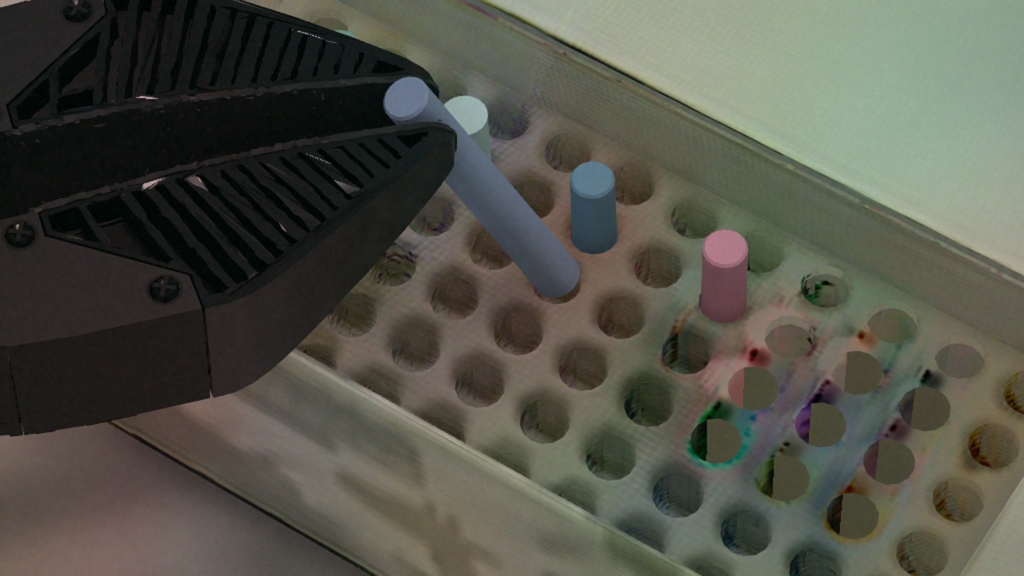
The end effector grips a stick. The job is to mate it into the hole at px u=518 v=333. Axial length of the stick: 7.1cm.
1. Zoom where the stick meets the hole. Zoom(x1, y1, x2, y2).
zoom(400, 160, 650, 410)
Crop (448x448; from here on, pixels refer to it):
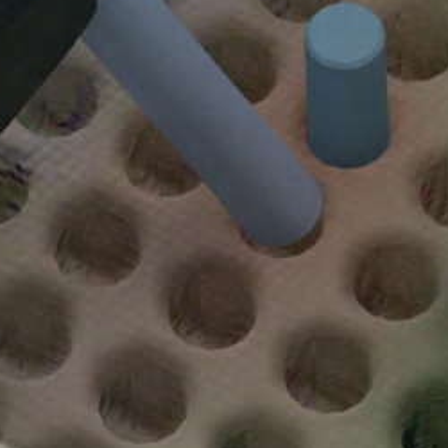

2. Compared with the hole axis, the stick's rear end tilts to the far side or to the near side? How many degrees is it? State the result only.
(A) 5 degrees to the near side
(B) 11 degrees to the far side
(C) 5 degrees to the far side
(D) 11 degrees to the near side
A

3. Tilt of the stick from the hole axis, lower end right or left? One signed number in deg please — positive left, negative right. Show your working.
Lower end at (281, 207)
30 mm back along its center line: (172, 79)
If it were straight, that would be at (272, 40)
The difference has a component of 102.4 px left
At about 10.52 px/mm, that's 102.4 / 10.52 = 9.7 mm
Its rear end leans asin(9.7 / 30) = 19° that way, so its lower end points right
=> -19

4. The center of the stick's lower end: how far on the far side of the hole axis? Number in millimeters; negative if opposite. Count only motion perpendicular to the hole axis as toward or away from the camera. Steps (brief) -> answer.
Lower end at (281, 207), hole at (212, 311)
Gap along the axis ≈ 2.6 mm
Pushed straight in, it lands at (282, 221)
Its miss has a component of 85.6 px to the far side
Scale that way ≈ 8.6 px/mm
Offset = 85.6 / 8.6 = 10.0 mm
=> 10.0
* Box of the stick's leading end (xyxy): [241, 168, 322, 247]
